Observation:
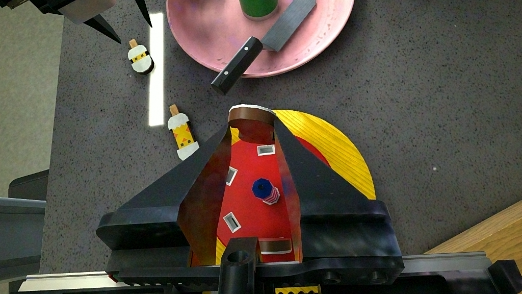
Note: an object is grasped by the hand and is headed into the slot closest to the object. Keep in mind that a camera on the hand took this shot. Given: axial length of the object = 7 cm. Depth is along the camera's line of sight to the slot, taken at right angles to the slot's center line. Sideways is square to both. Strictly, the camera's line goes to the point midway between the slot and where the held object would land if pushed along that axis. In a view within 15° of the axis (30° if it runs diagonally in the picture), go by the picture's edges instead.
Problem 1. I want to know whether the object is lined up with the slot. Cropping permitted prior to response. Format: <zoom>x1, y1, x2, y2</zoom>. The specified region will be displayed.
<zoom>210, 70, 310, 170</zoom>
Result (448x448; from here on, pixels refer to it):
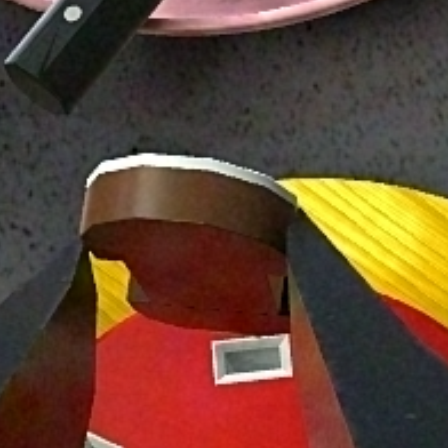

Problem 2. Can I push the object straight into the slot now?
No. Turn the object 12° anticlockwise, as seen from its top. Then push it straight in.

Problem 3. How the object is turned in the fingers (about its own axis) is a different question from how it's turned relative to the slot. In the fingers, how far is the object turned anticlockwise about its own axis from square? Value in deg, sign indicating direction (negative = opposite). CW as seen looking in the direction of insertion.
-10
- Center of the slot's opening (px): [251, 358]
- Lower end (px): [239, 331]
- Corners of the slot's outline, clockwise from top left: [217, 346], [282, 339], [286, 370], [220, 378]
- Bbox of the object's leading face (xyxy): [215, 324, 263, 339]
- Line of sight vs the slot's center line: 15°
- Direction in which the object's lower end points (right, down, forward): [0.11, 0.22, 0.97]
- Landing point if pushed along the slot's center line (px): [250, 357]
